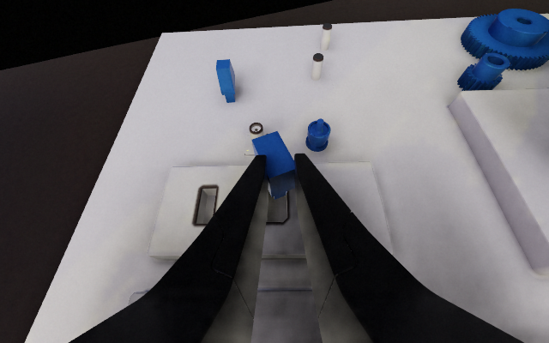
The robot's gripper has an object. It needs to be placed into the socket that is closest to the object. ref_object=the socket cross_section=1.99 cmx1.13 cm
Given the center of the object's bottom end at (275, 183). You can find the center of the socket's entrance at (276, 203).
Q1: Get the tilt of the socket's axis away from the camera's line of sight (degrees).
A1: 21.1 degrees
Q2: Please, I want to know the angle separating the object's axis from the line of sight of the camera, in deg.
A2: 27.9 degrees
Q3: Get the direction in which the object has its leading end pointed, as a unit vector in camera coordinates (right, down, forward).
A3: [0.04, 0.51, 0.86]
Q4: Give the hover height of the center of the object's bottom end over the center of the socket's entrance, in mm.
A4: 7.2 mm
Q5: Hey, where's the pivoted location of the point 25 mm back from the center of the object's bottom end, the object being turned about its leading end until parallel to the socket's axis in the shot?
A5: (273, 156)
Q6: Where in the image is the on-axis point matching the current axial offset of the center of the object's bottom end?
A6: (275, 198)
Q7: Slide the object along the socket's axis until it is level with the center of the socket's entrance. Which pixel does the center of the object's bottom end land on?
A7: (276, 188)
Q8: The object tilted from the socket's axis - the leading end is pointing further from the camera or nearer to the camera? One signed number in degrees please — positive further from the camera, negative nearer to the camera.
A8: -1.6
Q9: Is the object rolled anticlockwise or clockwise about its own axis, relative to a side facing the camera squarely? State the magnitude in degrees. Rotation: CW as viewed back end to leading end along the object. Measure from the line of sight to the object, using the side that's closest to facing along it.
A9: Anticlockwise, 18.5 degrees
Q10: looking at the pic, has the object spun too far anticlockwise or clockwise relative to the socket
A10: anticlockwise
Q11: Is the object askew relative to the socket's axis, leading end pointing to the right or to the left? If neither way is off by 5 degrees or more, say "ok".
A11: ok
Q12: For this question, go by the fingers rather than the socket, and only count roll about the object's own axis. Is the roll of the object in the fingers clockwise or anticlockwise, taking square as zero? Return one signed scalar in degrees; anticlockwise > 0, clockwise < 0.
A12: 21.5
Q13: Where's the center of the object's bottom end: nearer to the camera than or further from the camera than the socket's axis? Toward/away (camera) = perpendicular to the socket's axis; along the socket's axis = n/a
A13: Further
